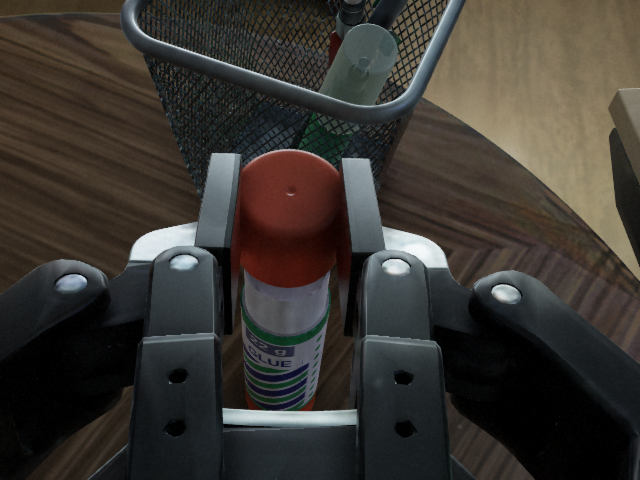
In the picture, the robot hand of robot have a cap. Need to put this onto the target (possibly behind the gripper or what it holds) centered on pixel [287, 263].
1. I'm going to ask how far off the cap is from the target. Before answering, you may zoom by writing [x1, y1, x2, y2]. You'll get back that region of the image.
[180, 140, 410, 370]
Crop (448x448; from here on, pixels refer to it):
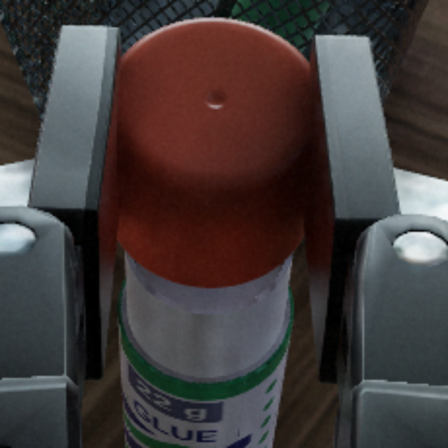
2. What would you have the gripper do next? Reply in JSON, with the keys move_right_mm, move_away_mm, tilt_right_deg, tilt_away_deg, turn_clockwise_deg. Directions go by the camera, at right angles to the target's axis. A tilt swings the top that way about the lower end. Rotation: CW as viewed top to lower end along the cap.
{"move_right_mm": 0.4, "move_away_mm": 2.6, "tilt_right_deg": -1, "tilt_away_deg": 0, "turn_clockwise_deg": 0}
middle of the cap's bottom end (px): (209, 199)
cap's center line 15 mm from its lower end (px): (213, 131)
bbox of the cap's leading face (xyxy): [106, 115, 311, 289]
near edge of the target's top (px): (205, 315)
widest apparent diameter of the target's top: 170 px
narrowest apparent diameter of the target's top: 145 px
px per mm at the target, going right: 7.3
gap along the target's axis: 0.0144 m
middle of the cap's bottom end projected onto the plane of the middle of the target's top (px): (206, 256)
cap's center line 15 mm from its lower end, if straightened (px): (212, 131)
